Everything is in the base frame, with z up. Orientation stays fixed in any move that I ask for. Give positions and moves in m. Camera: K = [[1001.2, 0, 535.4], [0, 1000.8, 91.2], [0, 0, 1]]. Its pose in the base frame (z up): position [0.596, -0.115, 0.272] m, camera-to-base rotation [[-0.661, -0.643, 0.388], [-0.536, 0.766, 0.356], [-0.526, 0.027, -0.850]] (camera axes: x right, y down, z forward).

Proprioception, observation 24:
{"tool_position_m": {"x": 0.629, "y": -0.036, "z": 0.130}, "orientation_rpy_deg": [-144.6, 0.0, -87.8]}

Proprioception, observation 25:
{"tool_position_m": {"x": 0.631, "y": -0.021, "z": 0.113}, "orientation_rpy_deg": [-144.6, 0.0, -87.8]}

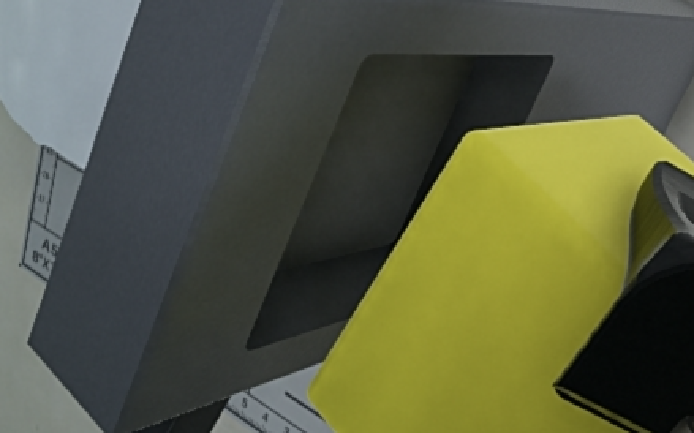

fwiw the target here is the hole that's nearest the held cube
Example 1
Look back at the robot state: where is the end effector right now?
{"x": 0.631, "y": -0.021, "z": 0.113}

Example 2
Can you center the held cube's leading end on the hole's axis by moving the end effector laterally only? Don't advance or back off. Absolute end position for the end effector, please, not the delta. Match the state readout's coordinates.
{"x": 0.631, "y": -0.021, "z": 0.114}
